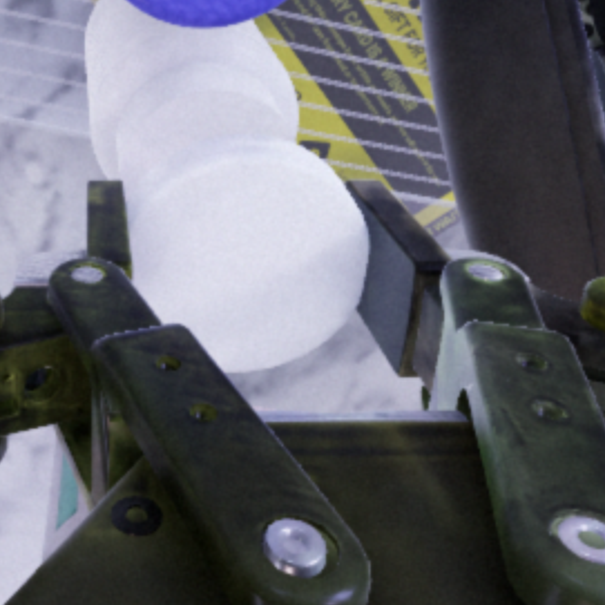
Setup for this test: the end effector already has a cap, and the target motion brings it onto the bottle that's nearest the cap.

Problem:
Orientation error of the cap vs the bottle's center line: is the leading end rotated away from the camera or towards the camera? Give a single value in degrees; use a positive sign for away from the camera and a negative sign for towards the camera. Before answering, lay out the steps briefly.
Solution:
If it were straight, the cap would be seen about 35° from end-on
It's seen about 32° from end-on
Its back end leans 35 - 32 = 3° towards the camera, so its leading end points away from the camera
Answer: 3
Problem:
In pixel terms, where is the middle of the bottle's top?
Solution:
(209,172)
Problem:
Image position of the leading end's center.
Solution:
(234,242)
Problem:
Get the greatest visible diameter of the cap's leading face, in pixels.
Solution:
240
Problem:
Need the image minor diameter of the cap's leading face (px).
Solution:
203
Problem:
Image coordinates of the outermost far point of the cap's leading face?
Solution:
(265,333)
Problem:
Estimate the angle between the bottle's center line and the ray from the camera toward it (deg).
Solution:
30
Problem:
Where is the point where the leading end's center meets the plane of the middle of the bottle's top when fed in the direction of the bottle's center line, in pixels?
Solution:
(210,171)
